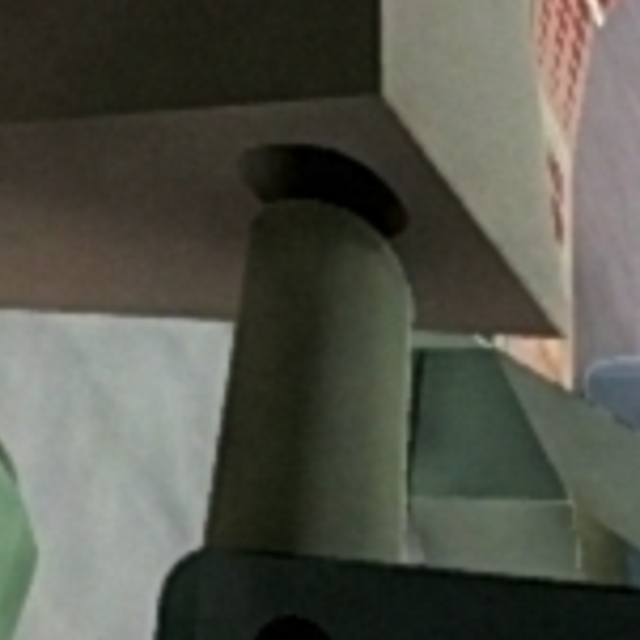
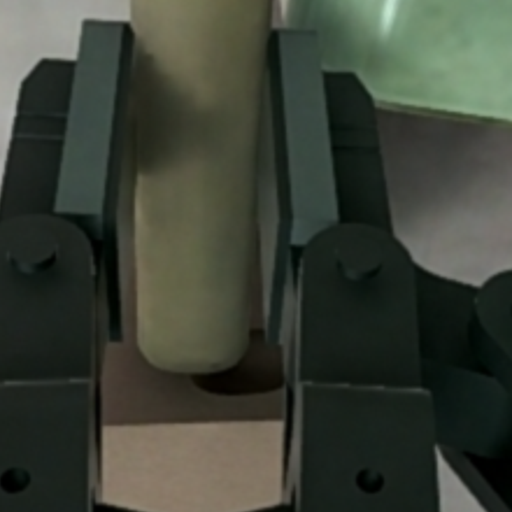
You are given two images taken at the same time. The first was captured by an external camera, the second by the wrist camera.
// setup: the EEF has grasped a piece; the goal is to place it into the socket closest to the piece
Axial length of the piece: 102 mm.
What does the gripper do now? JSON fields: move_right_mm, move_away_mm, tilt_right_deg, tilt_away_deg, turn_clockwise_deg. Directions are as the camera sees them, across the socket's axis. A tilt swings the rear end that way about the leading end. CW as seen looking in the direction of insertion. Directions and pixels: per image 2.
{"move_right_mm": 8.1, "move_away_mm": -3.9, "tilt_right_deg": -7, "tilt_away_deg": 0, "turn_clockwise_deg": 0}
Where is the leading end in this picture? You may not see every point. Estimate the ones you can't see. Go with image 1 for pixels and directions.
(330, 248)
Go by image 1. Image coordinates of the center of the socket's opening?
(321, 193)
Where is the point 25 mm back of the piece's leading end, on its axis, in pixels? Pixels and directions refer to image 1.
(309, 477)
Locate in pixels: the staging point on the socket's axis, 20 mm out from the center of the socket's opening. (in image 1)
(317, 384)
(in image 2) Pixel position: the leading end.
(193, 344)
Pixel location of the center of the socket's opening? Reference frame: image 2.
(245, 361)
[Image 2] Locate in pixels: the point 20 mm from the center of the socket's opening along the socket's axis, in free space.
(235, 274)
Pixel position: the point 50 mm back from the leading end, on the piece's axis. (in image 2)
(199, 93)
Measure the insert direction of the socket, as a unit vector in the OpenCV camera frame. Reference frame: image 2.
[0.02, 0.68, 0.73]
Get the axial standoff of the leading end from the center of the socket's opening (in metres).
0.0014 m
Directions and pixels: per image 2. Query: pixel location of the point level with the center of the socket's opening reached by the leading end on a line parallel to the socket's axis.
(194, 350)
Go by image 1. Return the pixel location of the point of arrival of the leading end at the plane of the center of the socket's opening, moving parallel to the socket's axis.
(330, 236)
